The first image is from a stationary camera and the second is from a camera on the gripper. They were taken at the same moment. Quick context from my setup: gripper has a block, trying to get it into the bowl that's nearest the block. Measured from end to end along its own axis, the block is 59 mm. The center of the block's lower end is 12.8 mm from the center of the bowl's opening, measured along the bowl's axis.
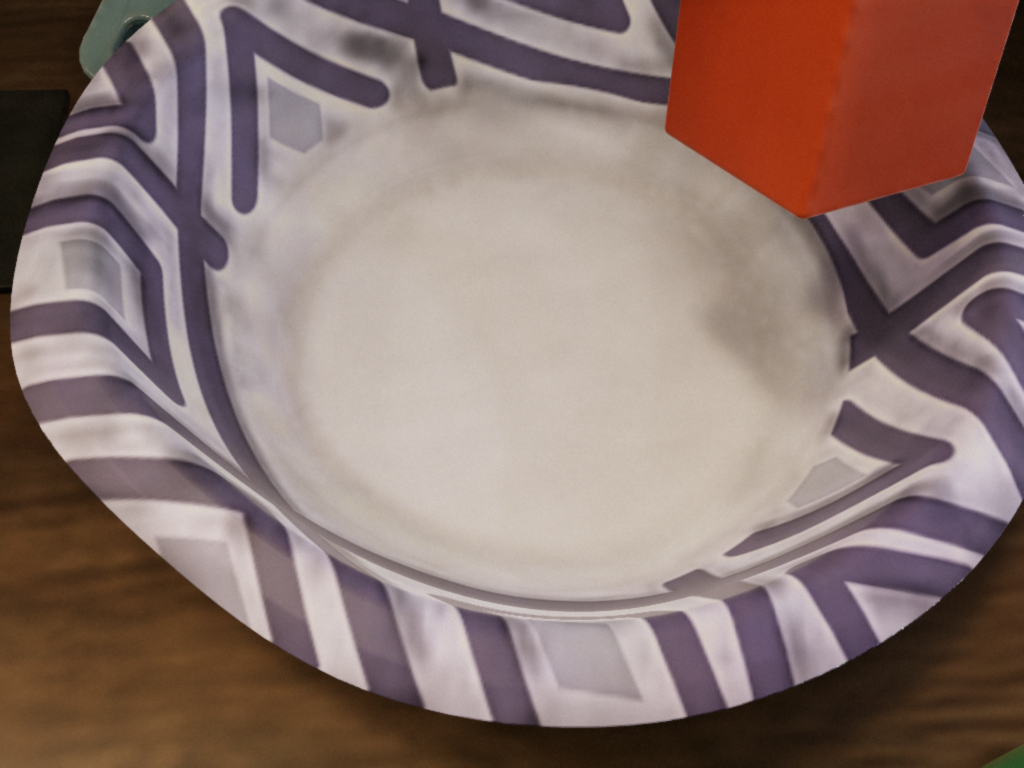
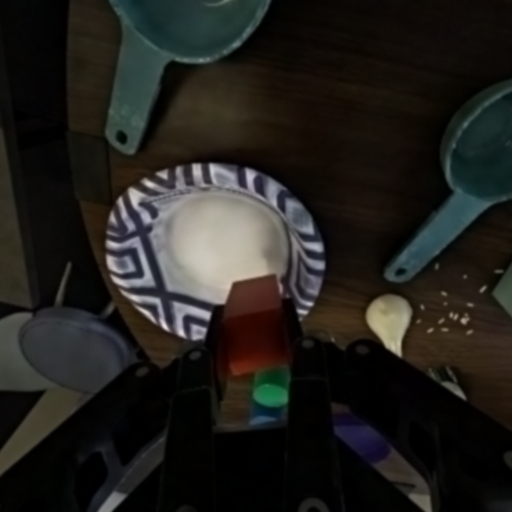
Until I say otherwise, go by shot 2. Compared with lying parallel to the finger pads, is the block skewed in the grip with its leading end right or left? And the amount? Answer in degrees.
right, 2°
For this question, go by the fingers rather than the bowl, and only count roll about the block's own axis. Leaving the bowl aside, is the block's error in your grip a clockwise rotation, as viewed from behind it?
No
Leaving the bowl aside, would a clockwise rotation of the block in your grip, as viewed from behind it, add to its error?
No
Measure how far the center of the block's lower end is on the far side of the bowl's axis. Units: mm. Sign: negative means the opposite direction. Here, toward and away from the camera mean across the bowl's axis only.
2
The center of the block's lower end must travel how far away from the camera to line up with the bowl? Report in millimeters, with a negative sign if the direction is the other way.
-2
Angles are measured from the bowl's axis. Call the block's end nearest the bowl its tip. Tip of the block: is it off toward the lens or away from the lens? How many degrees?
Away from the lens, 20°
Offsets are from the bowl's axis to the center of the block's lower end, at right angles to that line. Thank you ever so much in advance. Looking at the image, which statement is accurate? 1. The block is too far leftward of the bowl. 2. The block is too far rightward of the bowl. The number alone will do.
2
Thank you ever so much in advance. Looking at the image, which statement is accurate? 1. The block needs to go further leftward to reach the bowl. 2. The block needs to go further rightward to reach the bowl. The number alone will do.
1
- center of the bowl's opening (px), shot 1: (555, 200)
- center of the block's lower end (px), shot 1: (809, 155)
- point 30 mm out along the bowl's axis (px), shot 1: (578, 34)
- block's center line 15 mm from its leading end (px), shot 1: (832, 48)
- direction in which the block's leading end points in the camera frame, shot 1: [-0.03, 0.80, 0.60]
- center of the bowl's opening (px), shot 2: (213, 271)
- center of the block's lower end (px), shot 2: (258, 298)
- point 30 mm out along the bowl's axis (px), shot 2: (202, 300)
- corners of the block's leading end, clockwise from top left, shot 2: (232, 281), (276, 272), (285, 314), (242, 323)
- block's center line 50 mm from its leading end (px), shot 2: (256, 333)
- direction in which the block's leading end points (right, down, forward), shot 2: [0.01, -0.19, 0.98]
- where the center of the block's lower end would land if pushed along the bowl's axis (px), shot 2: (260, 286)
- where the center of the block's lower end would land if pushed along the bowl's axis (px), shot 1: (784, 217)
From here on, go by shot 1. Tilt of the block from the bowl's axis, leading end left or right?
right
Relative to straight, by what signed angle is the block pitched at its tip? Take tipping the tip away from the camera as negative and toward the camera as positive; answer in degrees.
+19°
